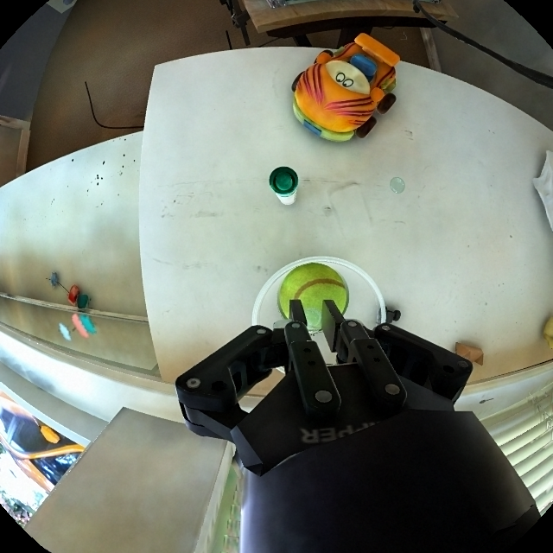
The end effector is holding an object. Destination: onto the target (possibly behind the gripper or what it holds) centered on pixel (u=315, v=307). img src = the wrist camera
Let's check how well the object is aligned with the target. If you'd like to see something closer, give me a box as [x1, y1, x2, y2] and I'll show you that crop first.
[260, 280, 360, 380]
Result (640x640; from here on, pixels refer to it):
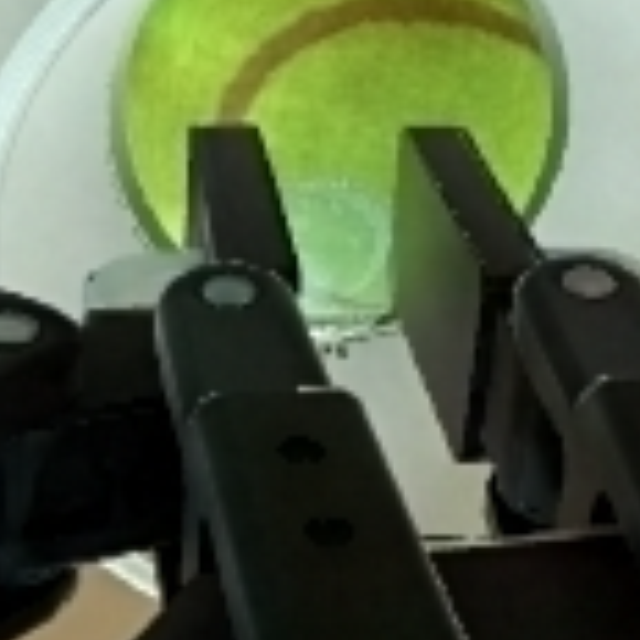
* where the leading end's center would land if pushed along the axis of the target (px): (301, 167)
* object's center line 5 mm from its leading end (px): (320, 270)
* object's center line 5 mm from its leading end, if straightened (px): (317, 266)

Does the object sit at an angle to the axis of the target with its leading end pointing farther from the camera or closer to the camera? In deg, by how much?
closer, 7°

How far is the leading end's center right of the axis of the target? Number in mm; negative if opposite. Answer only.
-6.9
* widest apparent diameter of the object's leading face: 173 px
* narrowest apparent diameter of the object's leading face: 148 px
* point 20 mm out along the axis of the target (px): (371, 232)
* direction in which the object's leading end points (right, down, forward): [-0.03, -0.33, 0.94]

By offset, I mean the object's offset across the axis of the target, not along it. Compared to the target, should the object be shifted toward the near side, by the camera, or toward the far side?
Toward the far side, 2.8 mm.

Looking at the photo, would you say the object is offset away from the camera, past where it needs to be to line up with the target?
No
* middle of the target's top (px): (356, 175)
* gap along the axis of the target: 28.0 mm
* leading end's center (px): (314, 249)
